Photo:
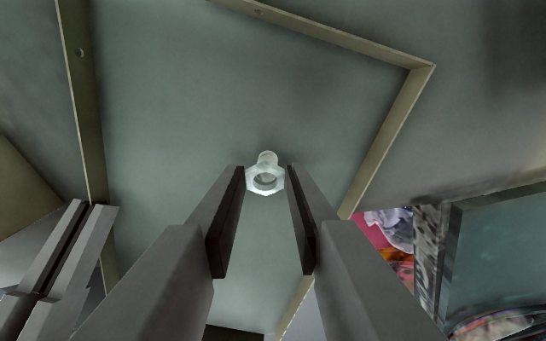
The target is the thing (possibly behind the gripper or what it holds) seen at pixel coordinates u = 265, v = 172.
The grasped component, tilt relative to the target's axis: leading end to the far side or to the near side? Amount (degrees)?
15° to the near side
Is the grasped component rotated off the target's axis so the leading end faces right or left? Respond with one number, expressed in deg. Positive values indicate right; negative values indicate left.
-6
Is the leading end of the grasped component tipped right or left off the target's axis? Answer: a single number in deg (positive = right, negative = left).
-6
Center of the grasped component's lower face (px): (265, 176)
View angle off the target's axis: 25°
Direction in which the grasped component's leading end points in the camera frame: [-0.04, -0.64, 0.77]
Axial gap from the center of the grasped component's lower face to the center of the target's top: 3.2 mm
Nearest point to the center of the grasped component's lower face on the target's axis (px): (265, 175)
